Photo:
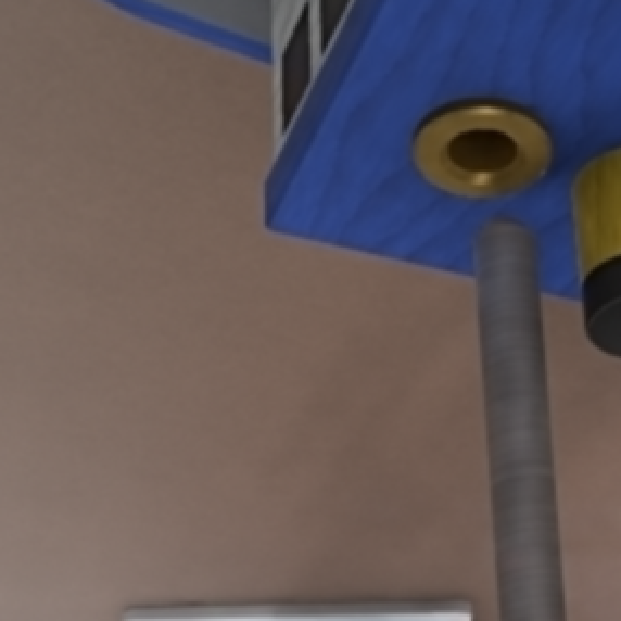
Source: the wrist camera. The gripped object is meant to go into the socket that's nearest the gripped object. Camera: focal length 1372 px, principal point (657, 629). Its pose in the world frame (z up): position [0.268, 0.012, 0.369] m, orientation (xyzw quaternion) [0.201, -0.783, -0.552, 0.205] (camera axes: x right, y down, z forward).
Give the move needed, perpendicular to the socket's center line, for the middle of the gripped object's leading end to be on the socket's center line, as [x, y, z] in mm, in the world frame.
[5.3, -5.8, 0.0]

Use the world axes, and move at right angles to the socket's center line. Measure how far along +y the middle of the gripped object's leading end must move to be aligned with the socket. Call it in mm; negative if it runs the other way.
-5.8

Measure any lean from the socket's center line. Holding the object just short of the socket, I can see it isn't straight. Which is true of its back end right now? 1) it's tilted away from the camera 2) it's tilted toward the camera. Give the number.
1

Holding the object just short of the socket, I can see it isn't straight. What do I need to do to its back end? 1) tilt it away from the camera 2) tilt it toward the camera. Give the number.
2

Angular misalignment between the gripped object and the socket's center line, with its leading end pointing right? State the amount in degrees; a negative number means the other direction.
0

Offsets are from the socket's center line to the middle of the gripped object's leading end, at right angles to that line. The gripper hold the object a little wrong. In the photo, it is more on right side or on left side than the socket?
Right side

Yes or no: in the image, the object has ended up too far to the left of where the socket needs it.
No

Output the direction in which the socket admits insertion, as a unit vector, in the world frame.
[0.00, 0.00, -1.00]

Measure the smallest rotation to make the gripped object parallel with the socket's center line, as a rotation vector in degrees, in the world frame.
[7, 4, 0]

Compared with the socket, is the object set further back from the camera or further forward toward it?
Further back

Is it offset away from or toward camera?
Away

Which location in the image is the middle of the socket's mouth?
(483, 157)

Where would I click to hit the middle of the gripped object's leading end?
(503, 225)

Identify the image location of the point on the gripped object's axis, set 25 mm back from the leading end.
(517, 412)

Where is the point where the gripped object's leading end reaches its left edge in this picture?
(473, 226)

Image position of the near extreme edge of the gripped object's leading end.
(502, 210)

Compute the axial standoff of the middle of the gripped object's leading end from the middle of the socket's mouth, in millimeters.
4.5

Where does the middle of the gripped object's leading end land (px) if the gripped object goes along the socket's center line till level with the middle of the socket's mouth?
(500, 195)

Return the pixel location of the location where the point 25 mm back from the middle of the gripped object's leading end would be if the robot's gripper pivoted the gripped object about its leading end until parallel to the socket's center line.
(516, 401)
